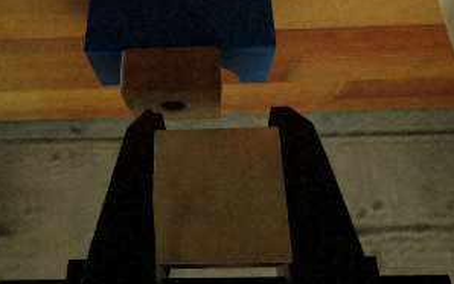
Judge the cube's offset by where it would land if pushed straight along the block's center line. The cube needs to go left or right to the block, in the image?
Left

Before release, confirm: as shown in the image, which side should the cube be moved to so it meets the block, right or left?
Left

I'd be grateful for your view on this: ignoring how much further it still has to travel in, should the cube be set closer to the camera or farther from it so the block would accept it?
farther
